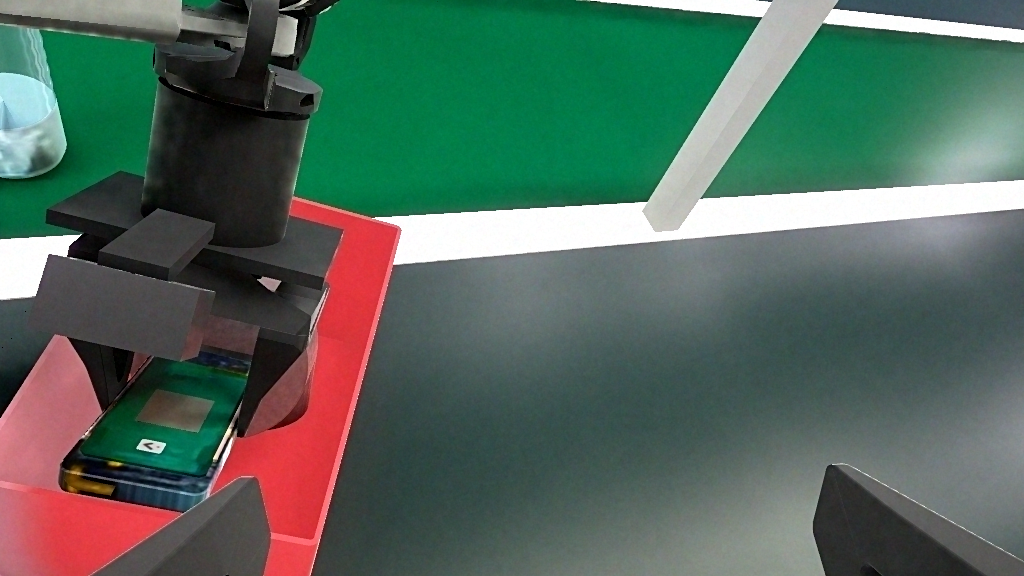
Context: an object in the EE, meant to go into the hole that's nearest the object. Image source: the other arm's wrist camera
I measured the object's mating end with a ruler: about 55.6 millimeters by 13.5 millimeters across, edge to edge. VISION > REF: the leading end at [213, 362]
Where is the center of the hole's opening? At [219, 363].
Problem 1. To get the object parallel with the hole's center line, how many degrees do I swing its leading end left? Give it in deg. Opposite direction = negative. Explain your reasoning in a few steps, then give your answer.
Leading end at [213, 362]
50 mm back along its center line: [181, 411]
If it were straight, that would be at [182, 401]
The difference has a component of 2.4 px left
At about 2.22 px/mm, that's 2.4 / 2.22 = 1.1 mm
Its tail end leans asin(1.1 / 50) = 1° that way, so its leading end points right
So: 1

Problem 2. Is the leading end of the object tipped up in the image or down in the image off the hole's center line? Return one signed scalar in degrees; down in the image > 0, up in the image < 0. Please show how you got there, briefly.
Leading end at [213, 362]
50 mm back along its center line: [181, 411]
If it were straight, that would be at [182, 401]
The difference has a component of 10.1 px down in the image
At about 1.95 px/mm, that's 10.1 / 1.95 = 5.2 mm
Its tail end leans asin(5.2 / 50) = 6° that way, so its leading end points up in the image
So: -6

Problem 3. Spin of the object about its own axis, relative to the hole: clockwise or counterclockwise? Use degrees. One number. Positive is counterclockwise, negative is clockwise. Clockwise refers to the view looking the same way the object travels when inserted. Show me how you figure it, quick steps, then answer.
Across its leading end, its midline runs from [162, 350] to [262, 373]
Matched to the hole, that would run from [162, 351] to [262, 372]
So it's rolled about 1° clockwise
So: -1

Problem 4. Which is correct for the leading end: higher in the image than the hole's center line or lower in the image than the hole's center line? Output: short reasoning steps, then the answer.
Leading end at [213, 362], hole at [219, 363]
Gap along the axis ≈ 6.0 mm
Pushed straight in, it lands at [216, 357]
Its miss has a component of 5.3 px up in the image
Scale that way ≈ 1.71 px/mm
Offset = 5.3 / 1.71 = 3.1 mm
So: Higher

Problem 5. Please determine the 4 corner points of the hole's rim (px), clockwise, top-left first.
[165, 336], [277, 360], [271, 389], [160, 365]

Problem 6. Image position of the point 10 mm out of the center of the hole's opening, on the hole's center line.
[214, 370]

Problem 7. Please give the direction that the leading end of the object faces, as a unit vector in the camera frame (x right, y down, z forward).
[-0.10, -0.37, 0.92]

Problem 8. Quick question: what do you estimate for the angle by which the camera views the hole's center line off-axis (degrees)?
26°
